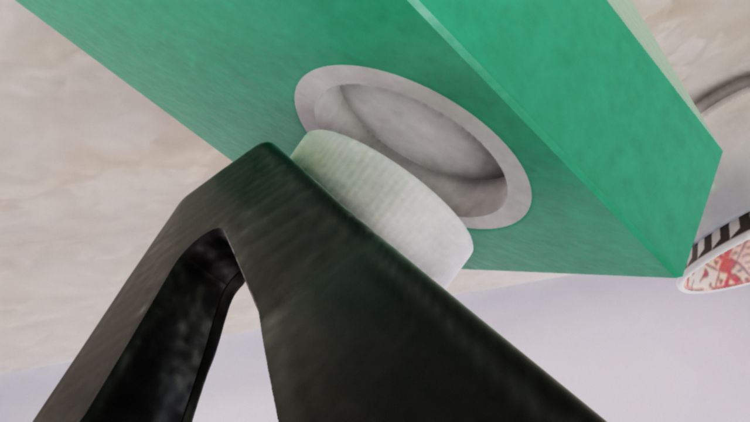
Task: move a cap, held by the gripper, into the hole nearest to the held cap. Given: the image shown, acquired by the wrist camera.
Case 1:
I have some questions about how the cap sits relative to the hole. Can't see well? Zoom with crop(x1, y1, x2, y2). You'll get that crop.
crop(240, 0, 590, 350)
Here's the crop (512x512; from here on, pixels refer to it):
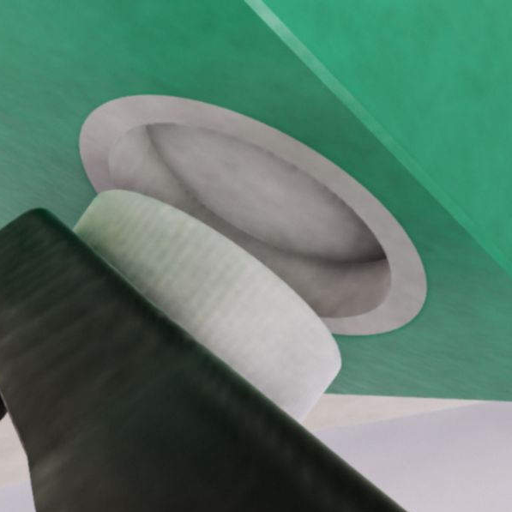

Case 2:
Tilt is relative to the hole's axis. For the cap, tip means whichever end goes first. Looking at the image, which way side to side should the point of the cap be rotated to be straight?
Left

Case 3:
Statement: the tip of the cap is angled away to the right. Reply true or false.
true

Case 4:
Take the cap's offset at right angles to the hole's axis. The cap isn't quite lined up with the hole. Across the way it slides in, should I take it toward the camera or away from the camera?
away

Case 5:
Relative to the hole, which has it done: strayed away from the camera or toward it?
toward

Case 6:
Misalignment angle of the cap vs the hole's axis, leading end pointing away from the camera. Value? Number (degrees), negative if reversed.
-6.3

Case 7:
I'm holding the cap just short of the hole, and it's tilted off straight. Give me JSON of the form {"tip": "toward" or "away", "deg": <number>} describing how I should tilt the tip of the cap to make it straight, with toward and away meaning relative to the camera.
{"tip": "away", "deg": 6.3}
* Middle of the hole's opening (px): (244, 230)
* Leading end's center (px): (215, 286)
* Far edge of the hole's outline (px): (216, 281)
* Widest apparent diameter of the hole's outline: 313 px
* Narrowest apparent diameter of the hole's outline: 140 px
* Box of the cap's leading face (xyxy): [96, 187, 342, 373]
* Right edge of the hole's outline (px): (379, 305)
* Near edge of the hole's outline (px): (283, 158)
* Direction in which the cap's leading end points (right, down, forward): [0.57, -0.79, 0.23]
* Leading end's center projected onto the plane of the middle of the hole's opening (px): (247, 228)
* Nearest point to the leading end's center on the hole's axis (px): (212, 287)
